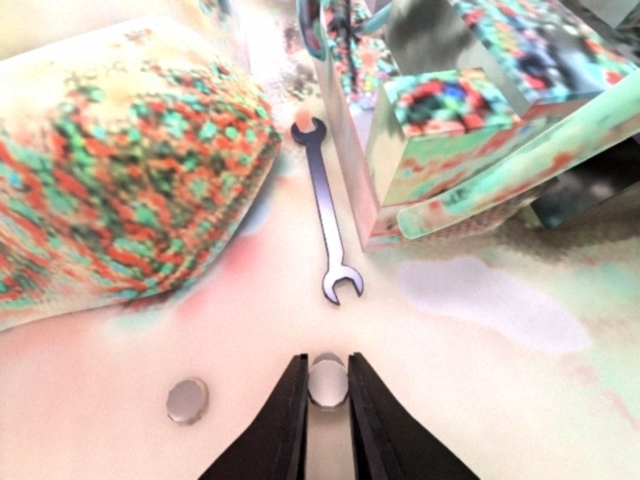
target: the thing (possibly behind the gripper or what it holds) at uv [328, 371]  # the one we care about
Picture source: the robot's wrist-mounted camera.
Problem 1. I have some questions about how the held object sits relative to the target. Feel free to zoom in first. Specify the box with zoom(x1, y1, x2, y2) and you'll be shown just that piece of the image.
zoom(270, 330, 380, 440)
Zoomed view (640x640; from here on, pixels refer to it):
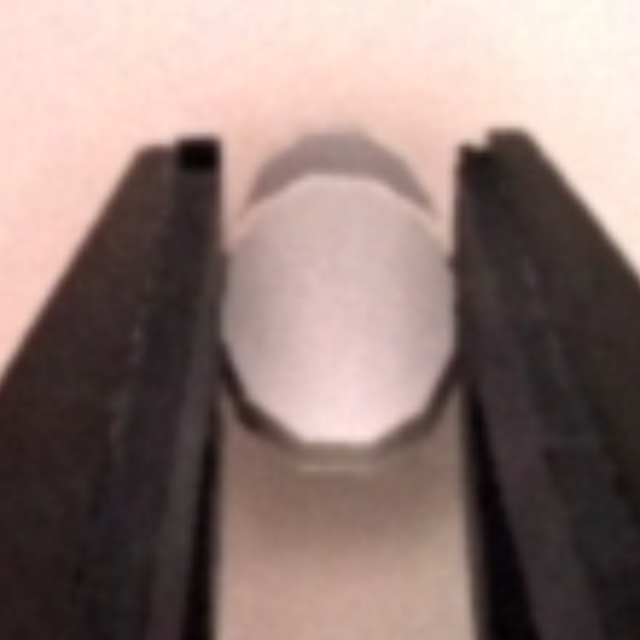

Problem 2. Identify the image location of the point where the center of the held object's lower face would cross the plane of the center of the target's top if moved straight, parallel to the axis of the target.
(334,310)

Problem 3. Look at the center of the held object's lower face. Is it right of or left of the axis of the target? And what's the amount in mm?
0 mm

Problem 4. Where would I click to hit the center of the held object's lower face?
(337,328)

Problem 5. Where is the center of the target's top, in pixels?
(337,242)

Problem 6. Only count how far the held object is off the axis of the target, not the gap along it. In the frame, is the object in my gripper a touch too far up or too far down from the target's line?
down

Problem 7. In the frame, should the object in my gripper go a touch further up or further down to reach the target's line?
up

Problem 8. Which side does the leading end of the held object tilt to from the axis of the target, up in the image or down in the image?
down

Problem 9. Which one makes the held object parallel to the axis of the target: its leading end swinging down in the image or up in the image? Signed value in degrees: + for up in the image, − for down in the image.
22.4

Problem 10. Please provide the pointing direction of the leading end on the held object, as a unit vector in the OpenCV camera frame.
[0.01, 0.73, 0.68]
